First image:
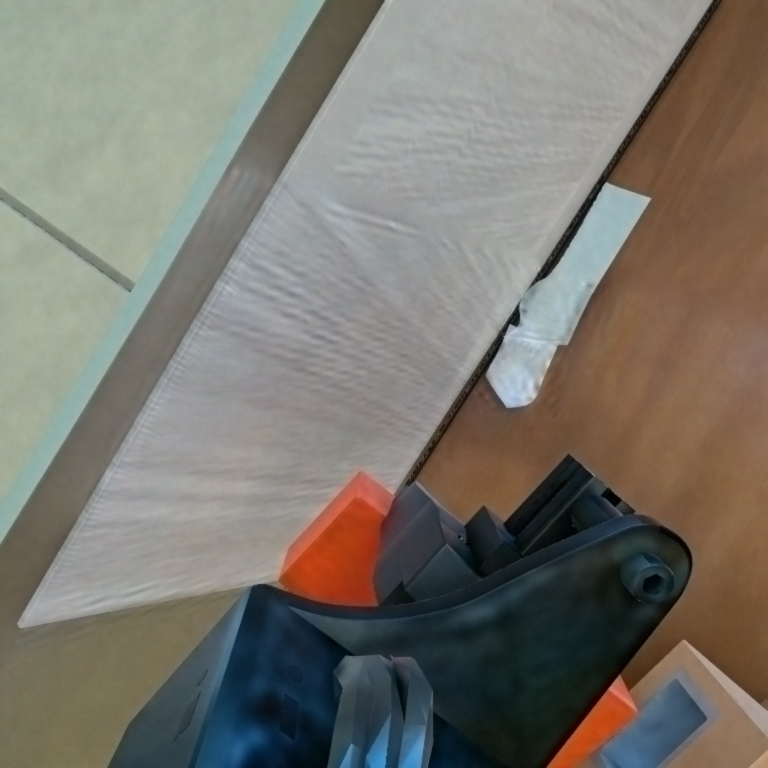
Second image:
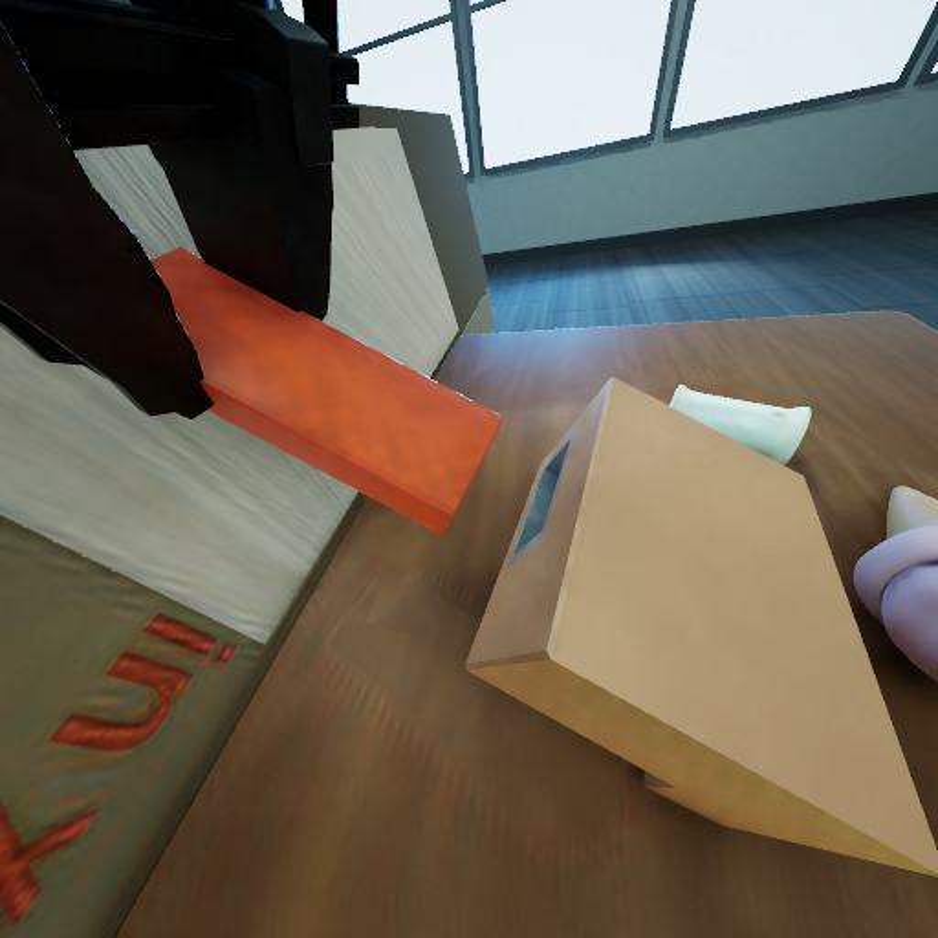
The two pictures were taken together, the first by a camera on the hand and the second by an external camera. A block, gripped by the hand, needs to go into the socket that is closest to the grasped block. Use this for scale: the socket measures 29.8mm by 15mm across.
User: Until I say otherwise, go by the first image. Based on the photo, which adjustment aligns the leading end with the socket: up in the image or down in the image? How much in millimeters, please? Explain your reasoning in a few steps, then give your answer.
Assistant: Leading end at (588,726), socket at (650,736)
Gap along the axis ≈ 17.5 mm
Pushed straight in, it lands at (635,764)
Its miss has a component of 31.3 px down in the image
Scale that way ≈ 3.98 px/mm
Offset = 31.3 / 3.98 = 7.9 mm
So: up, 7.9 mm
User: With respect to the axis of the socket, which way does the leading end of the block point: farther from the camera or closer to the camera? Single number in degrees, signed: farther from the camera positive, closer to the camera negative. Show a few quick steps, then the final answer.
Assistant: Leading end at (588,726)
50 mm back along its center line: (441,615)
If it were straight, that would be at (443,611)
The difference has a component of 0.5 px closer to the camera
At about 1.98 px/mm, that's 0.5 / 1.98 = 0.3 mm
Its tail end leans asin(0.3 / 50) = 0° that way
So: 0
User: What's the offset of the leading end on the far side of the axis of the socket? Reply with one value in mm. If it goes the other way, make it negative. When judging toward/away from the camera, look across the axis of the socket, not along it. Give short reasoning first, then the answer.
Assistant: The first image: leading end at (588,726), socket at (650,736)
The second image: leading end at (474,475), socket at (543,494)
Let g be the gap along the axis, d the offset away from the first image's camera, and s the offset downward in the first image
s ≈ 7.9 mm
In the first image it looks 11.9 mm out along the axis: 0.71 g + 0.7 d - 0.02 s = 11.9
In the second image it looks 15.7 mm out along the axis: 0.98 g + 0.11 d - 0.18 s = 15.7
Solving: g = 17.5 mm, d = -0.6 mm
So: -0.6
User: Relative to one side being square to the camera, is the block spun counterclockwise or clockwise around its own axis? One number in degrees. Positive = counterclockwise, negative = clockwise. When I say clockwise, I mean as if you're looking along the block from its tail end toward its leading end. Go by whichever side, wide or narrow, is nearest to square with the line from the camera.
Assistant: -28
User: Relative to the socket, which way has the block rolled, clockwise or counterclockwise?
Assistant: clockwise
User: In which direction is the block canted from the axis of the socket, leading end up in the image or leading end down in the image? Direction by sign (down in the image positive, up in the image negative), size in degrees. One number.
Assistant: -1
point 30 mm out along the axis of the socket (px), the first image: (569,670)
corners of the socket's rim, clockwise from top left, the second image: (570,437), (541,531), (513,555), (544,469)
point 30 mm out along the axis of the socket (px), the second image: (438,437)
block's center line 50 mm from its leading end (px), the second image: (283,374)
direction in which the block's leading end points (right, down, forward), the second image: [0.88, 0.47, -0.01]
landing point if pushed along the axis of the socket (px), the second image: (541,511)
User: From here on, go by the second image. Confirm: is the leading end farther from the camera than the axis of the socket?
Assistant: no
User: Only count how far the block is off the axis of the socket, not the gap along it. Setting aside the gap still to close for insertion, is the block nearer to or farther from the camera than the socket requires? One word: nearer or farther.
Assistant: nearer
